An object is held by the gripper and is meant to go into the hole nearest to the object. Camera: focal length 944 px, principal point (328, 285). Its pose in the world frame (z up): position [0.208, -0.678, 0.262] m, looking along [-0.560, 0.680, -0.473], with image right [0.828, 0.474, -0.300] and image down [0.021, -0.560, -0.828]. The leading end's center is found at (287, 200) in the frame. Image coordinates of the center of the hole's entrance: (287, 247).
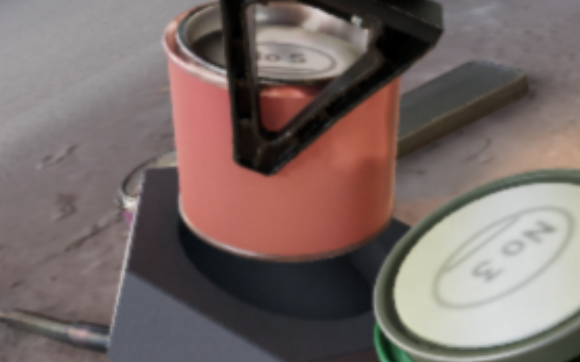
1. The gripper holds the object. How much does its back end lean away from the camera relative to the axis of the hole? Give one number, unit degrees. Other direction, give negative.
-2

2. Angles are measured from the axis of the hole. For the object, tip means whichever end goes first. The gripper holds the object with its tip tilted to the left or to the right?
The tip is tilted to the right.

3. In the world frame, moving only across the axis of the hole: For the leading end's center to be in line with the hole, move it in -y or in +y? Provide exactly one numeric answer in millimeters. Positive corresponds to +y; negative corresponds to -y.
2

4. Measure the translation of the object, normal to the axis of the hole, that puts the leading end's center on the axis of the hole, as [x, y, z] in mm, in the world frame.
[4.3, 1.7, -3.2]

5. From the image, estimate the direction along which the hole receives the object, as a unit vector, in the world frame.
[-0.55, -0.17, -0.82]

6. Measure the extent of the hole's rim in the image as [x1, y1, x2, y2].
[178, 184, 392, 320]

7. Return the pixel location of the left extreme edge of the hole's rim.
(181, 211)

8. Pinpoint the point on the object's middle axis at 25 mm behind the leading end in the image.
(287, 141)

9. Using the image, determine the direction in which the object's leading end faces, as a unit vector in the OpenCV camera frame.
[-0.03, 0.80, 0.60]

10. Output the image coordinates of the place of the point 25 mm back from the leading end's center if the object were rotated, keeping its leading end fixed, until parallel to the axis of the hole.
(306, 144)

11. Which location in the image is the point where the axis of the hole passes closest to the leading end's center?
(301, 205)

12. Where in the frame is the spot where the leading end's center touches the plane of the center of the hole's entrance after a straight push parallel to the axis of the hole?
(273, 242)

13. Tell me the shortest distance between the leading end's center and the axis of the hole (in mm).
6
